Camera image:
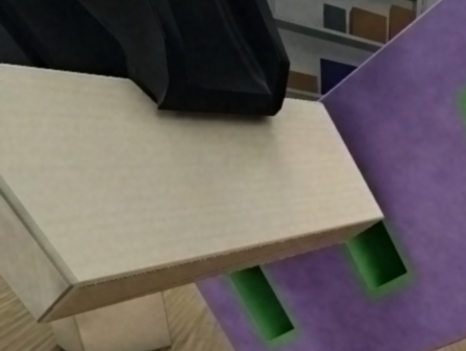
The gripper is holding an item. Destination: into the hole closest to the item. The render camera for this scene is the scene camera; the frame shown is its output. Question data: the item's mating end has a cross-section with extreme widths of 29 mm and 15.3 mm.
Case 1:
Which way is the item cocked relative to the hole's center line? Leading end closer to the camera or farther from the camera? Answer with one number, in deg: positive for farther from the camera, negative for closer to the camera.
-1.1
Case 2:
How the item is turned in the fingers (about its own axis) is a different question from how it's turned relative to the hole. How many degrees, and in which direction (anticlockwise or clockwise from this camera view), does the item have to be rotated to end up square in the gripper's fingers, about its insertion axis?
2.3°, anticlockwise
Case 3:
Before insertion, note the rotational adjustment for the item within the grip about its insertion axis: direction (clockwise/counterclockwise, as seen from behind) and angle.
Counterclockwise, 2.3°
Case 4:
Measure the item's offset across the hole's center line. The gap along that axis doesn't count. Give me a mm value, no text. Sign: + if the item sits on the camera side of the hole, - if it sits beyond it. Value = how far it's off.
9.6
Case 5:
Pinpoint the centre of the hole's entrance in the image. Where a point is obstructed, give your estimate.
(365,236)
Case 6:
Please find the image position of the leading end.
(336,175)
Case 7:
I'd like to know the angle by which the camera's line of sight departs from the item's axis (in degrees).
43.1
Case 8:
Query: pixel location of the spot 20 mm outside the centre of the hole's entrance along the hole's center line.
(314,245)
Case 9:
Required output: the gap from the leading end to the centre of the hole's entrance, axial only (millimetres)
17.4
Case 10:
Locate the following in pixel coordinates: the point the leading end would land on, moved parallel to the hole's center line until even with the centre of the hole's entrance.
(380,176)
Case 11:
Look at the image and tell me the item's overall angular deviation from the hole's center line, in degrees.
3.7
